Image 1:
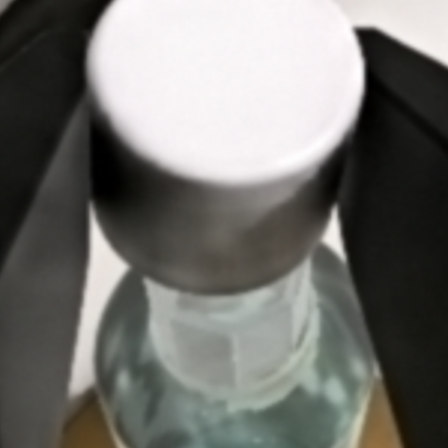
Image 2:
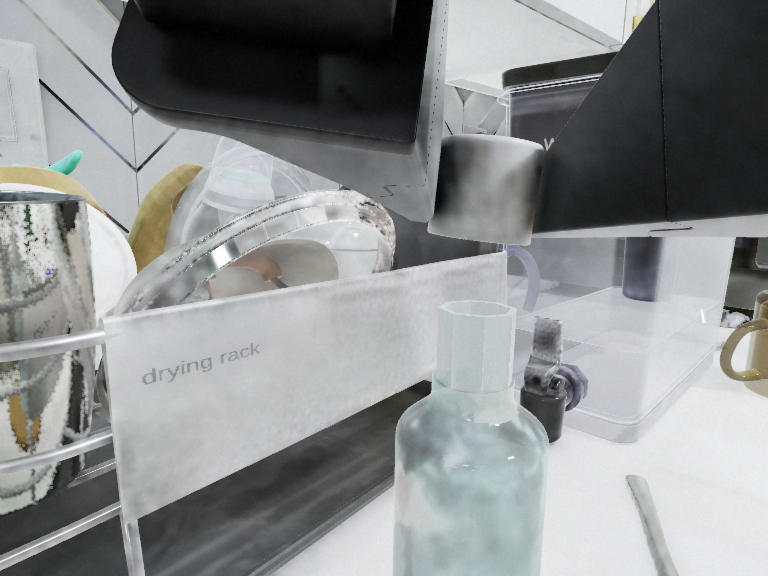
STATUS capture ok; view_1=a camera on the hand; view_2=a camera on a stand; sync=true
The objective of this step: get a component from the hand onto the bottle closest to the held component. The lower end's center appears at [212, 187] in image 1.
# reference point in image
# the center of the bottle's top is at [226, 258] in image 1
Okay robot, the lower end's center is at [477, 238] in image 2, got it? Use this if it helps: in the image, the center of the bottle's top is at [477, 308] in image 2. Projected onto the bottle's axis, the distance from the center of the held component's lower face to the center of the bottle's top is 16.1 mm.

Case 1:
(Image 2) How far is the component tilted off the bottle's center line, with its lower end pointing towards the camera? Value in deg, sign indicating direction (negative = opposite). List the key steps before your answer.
If it were straight, the component would be seen about 85° from end-on
It's seen about 87° from end-on
Its back end leans 87 - 85 = 2° farther from the camera, so its lower end points closer to the camera
So: +2

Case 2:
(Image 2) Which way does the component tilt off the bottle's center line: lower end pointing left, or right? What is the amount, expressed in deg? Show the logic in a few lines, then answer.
Lower end at [477, 238]
20 mm back along its center line: [491, 147]
If it were straight, that would be at [482, 146]
The difference has a component of 9.0 px right
At about 4.66 px/mm, that's 9.0 / 4.66 = 1.9 mm
Its back end leans asin(1.9 / 20) = 5° that way, so its lower end points left
So: 5° left
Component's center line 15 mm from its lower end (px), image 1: [222, 99]
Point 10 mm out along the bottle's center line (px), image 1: [223, 216]
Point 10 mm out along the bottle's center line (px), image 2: [479, 265]
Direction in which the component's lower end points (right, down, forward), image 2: [-0.12, 0.98, 0.17]
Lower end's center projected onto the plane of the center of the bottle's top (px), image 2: [474, 307]
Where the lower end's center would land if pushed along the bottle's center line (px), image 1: [219, 258]
